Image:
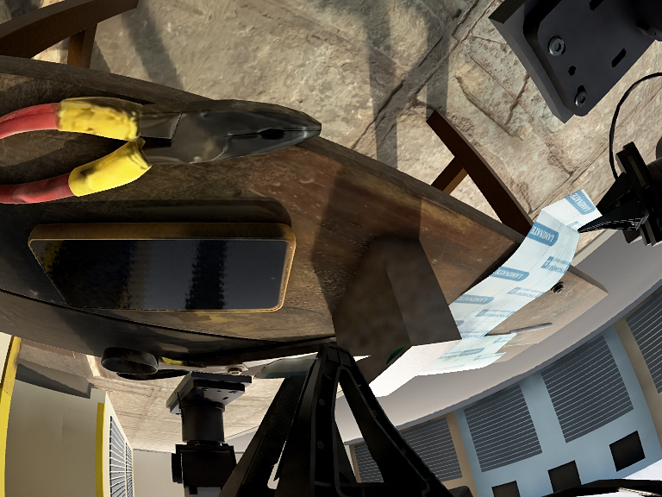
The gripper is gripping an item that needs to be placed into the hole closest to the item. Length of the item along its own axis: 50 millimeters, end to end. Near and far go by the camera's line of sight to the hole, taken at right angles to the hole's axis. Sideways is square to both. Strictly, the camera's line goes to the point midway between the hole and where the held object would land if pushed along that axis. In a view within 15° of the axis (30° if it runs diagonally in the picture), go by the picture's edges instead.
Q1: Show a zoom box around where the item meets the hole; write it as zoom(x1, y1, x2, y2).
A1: zoom(190, 217, 470, 497)
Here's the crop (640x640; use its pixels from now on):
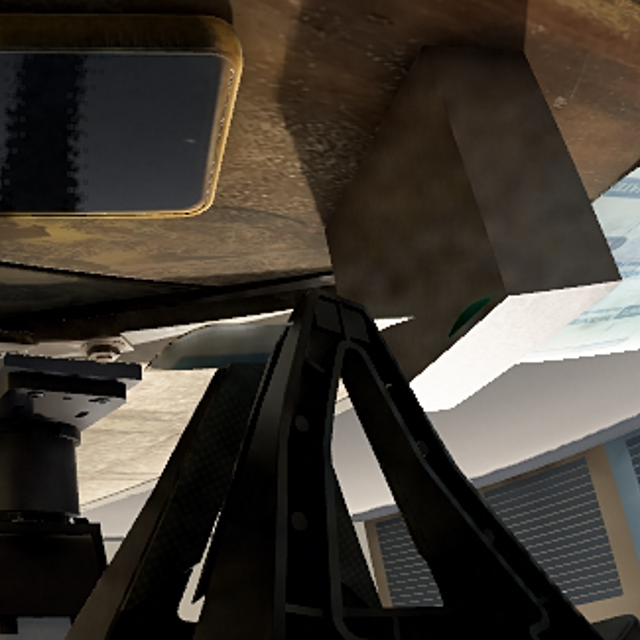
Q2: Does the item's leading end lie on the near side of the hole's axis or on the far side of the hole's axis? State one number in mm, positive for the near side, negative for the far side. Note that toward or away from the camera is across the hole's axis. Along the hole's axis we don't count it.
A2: 9.5
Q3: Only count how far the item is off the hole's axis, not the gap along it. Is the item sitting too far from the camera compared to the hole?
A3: No
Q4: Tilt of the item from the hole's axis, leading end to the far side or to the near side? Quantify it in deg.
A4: far side, 26 degrees
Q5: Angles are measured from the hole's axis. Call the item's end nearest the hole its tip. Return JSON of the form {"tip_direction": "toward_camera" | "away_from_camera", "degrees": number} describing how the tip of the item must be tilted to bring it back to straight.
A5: {"tip_direction": "toward_camera", "degrees": 26}
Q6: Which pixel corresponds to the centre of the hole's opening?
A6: [467, 314]
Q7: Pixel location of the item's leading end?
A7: [375, 335]
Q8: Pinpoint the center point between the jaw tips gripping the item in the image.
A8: [302, 336]
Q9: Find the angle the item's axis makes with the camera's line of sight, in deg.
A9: 41 degrees
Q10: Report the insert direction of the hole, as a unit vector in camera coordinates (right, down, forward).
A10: [0.95, 0.04, 0.31]
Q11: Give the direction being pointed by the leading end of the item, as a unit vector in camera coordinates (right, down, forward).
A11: [0.71, 0.21, 0.67]
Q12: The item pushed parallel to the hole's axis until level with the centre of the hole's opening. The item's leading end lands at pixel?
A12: [488, 322]
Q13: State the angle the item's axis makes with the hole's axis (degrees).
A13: 26 degrees
